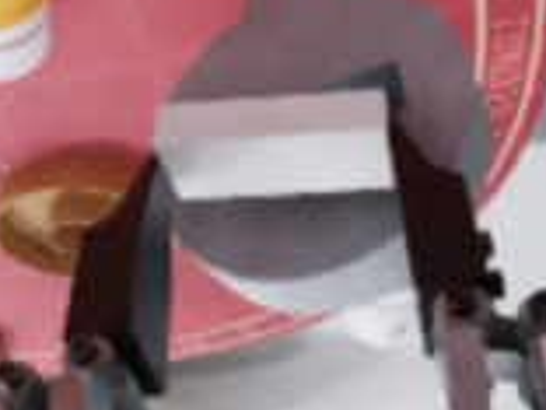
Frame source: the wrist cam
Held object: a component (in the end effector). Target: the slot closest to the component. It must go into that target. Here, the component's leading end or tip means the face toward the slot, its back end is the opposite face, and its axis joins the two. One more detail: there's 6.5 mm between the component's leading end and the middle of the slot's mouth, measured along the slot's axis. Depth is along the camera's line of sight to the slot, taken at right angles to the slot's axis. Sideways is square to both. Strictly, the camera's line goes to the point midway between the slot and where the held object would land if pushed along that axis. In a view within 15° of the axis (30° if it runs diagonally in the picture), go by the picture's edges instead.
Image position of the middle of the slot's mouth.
(300, 117)
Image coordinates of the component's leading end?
(286, 175)
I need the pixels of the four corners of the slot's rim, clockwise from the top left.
(204, 125), (396, 59), (407, 107), (206, 172)
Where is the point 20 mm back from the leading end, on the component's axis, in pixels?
(269, 122)
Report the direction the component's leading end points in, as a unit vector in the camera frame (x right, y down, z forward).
[0.12, 0.69, 0.71]
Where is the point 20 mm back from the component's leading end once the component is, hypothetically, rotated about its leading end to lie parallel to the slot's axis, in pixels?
(247, 131)
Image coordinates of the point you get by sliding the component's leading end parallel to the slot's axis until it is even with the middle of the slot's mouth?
(297, 188)
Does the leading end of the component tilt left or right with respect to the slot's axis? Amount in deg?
Left, 14°
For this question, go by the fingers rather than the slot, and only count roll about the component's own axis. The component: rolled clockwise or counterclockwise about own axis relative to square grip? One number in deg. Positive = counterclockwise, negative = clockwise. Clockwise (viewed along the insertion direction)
-7
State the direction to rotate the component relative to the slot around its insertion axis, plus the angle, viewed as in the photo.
counterclockwise, 7°
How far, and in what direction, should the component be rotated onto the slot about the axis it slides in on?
7 degrees counterclockwise
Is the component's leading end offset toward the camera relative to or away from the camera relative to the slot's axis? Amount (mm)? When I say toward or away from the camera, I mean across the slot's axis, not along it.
Toward, 16.7 mm
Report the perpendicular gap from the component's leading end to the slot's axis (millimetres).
20.2 mm
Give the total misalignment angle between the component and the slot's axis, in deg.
14°
